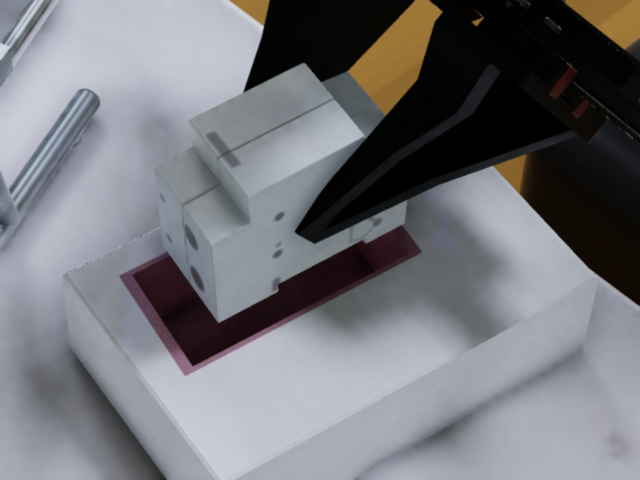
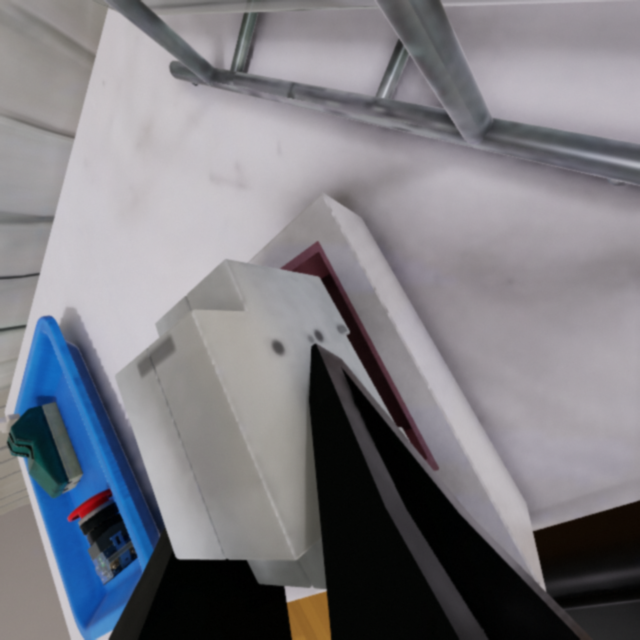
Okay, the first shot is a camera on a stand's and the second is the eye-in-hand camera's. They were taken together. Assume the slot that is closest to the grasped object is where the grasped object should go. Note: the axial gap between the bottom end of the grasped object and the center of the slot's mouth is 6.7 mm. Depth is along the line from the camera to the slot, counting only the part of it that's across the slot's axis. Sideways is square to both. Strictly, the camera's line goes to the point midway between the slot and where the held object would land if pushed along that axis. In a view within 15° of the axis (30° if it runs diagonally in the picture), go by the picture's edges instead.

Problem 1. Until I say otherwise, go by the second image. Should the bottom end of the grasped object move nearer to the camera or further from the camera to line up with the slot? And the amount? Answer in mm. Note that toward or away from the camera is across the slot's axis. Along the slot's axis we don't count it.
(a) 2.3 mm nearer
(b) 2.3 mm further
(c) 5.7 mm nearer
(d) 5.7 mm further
b

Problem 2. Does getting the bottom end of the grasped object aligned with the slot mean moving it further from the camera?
Yes

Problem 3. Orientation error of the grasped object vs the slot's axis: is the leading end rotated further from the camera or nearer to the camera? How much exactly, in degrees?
0°

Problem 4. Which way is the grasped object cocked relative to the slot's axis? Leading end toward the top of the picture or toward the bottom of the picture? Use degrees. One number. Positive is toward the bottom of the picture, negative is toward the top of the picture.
-1

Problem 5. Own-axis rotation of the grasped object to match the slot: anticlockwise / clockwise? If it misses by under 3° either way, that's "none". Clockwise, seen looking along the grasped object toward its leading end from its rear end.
none

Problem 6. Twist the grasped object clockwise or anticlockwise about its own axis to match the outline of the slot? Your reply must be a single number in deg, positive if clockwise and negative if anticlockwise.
1

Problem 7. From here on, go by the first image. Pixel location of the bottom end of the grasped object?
[284, 235]

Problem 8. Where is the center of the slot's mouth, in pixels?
[271, 263]

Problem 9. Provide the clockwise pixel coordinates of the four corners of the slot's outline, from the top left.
[125, 278], [344, 169], [415, 250], [192, 366]

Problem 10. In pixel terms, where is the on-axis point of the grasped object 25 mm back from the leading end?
[288, 180]

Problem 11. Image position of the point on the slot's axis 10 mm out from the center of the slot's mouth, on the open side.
[272, 243]

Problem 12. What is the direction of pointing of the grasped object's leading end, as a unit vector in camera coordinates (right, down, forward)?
[-0.05, 0.63, 0.77]

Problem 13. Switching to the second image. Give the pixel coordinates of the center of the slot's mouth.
[325, 366]

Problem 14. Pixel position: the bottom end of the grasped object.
[329, 384]

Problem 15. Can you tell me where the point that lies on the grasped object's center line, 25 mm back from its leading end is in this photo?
[283, 414]

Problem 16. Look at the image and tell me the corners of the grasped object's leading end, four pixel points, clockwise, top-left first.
[255, 318], [315, 270], [429, 472], [341, 493]

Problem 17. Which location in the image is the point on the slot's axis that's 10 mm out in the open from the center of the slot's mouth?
[310, 372]

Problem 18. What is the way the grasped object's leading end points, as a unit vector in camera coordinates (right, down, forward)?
[0.50, -0.10, 0.86]

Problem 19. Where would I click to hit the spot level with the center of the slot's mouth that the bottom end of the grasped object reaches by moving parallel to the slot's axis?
[338, 378]

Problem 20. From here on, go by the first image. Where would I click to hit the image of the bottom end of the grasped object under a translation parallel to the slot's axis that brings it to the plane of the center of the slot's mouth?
[284, 249]

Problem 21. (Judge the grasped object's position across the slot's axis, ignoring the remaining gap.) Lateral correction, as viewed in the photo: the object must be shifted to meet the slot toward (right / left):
Left

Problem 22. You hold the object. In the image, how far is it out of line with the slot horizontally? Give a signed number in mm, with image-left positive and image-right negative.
-3.6 mm
